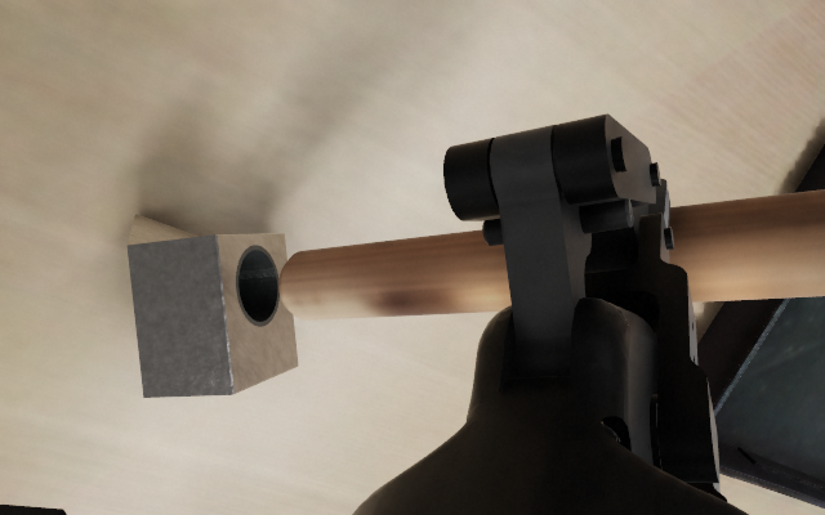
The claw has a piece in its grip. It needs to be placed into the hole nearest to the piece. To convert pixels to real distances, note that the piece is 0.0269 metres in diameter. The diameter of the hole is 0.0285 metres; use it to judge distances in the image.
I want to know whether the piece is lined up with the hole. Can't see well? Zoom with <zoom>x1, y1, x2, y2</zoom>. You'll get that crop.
<zoom>180, 115, 580, 515</zoom>
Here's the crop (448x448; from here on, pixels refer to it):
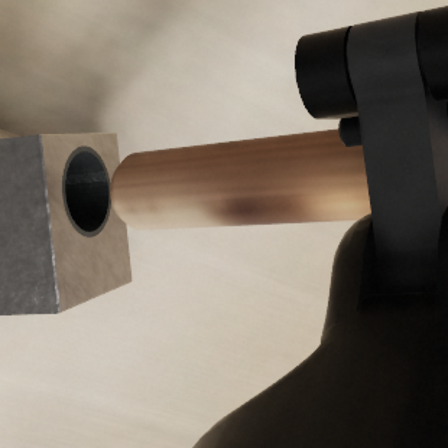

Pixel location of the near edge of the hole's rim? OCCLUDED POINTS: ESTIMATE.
(65, 193)

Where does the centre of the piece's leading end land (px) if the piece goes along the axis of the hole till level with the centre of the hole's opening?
(88, 195)

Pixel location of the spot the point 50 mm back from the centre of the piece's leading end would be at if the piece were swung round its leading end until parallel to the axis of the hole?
(269, 180)

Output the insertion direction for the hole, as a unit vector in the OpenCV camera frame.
[-0.95, 0.09, 0.31]

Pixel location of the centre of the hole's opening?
(88, 191)

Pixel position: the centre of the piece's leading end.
(131, 192)

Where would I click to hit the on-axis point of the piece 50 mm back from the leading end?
(255, 181)

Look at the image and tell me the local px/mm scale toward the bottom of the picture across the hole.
2.8

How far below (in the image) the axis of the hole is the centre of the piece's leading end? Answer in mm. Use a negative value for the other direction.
1.6

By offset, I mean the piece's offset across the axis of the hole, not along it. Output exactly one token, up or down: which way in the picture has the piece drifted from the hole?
down

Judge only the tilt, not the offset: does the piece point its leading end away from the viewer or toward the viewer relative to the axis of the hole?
Away

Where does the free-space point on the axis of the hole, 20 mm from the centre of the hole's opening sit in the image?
(138, 186)
